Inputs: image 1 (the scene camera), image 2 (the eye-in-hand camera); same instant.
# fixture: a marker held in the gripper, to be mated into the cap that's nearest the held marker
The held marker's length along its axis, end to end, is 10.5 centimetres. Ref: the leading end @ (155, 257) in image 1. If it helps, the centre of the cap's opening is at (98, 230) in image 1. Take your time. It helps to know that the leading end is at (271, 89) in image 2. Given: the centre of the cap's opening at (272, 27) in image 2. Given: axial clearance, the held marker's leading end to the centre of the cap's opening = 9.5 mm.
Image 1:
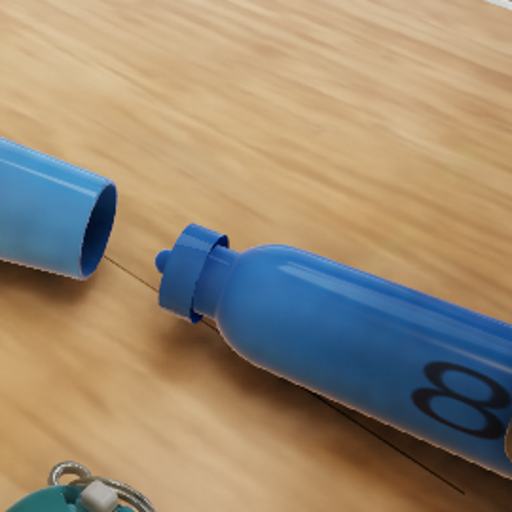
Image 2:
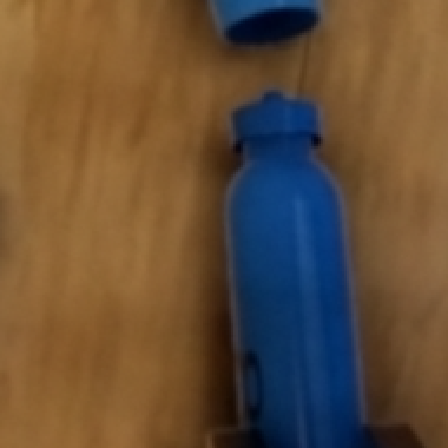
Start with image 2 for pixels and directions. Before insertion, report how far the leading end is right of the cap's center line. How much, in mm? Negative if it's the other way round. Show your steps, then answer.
Leading end at (271, 89), cap at (272, 27)
Gap along the axis ≈ 9.5 mm
Pushed straight in, it lands at (258, 29)
Its miss has a component of 14.3 px left
Scale that way ≈ 6.82 px/mm
Offset = 14.3 / 6.82 = 2.1 mm
Final answer: -2.1
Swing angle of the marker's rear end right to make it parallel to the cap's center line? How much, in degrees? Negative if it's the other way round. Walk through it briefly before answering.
Leading end at (271, 89)
30 mm back along its center line: (292, 293)
If it were straight, that would be at (313, 290)
The difference has a component of 21.9 px left
At about 7.09 px/mm, that's 21.9 / 7.09 = 3.1 mm
Its rear end leans asin(3.1 / 30) = 6° that way, so its leading end points right
Final answer: 6
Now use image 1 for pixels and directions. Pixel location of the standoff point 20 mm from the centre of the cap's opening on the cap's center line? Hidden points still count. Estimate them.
(231, 272)
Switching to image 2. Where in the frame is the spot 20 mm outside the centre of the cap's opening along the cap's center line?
(301, 155)
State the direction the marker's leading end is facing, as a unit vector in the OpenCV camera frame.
[-0.07, -1.00, 0.02]
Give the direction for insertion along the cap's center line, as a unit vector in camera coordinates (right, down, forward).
[-0.17, -0.98, 0.03]
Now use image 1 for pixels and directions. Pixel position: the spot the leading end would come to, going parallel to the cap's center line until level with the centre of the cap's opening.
(93, 237)
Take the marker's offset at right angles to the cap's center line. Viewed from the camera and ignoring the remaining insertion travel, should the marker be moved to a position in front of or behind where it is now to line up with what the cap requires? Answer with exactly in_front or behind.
behind
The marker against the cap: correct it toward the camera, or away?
away
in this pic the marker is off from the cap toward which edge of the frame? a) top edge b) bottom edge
b
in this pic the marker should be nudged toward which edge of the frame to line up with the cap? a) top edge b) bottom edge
a
